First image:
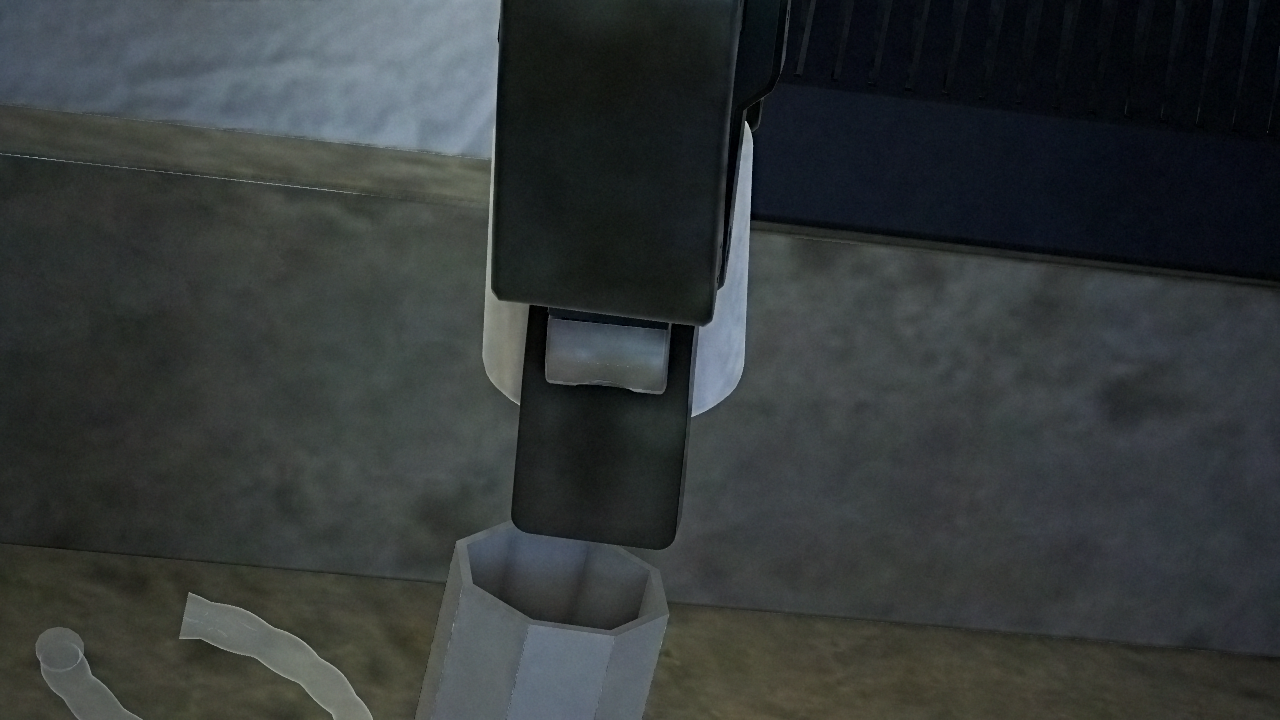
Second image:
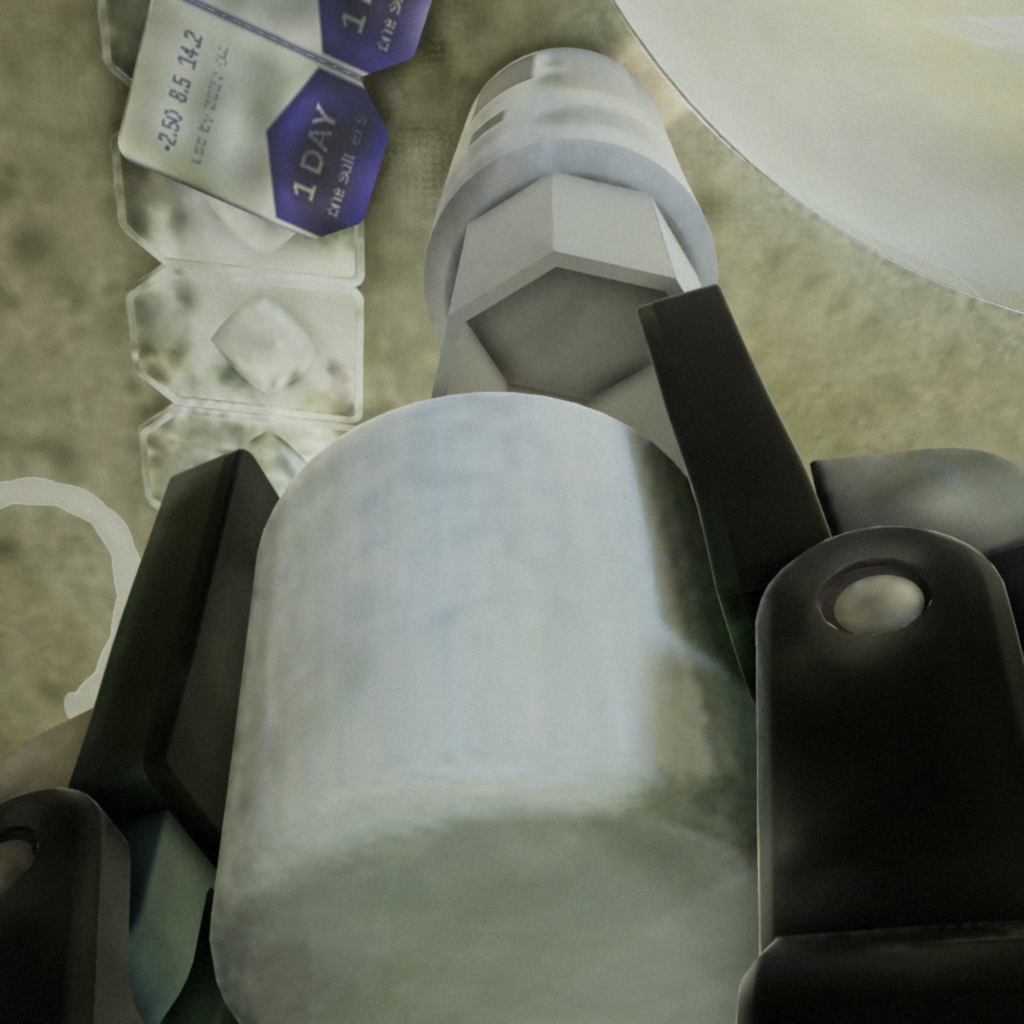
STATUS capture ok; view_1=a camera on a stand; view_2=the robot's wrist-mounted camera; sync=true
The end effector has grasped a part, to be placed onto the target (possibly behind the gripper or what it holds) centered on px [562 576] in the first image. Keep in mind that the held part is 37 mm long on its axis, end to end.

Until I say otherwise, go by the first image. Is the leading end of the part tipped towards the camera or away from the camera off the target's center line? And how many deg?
Away, 1°
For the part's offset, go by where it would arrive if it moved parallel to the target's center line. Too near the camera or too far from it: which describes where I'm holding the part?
Too far from it.
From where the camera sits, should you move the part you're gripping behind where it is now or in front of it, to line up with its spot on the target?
In front
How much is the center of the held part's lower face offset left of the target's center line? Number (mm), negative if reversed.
0.0
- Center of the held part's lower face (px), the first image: (612, 373)
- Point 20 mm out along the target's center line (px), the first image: (594, 445)
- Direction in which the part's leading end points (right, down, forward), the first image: [-0.05, 0.90, 0.44]
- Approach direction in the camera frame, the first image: [-0.22, 0.88, 0.43]
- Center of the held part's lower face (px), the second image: (486, 566)
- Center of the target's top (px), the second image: (577, 402)
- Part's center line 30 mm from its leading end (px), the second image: (504, 886)
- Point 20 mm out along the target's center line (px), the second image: (582, 496)
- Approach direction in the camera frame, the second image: [0.02, -0.47, 0.88]
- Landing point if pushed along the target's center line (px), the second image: (498, 427)
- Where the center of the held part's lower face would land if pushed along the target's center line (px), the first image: (569, 549)
